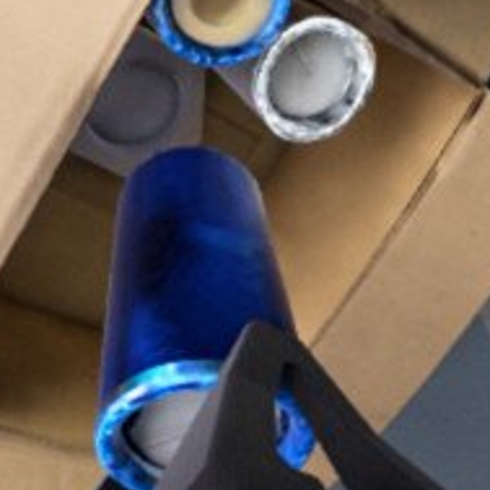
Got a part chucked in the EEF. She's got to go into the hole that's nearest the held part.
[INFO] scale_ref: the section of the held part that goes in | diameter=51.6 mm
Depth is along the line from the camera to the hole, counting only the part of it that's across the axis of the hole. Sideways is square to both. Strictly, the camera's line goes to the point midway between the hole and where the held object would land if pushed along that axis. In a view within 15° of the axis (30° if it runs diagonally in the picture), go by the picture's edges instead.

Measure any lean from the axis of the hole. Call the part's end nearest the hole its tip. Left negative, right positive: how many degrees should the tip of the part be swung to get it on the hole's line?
-12.7°

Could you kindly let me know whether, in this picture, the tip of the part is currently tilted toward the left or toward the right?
The tip is tilted toward the right.

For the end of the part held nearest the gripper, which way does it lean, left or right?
left
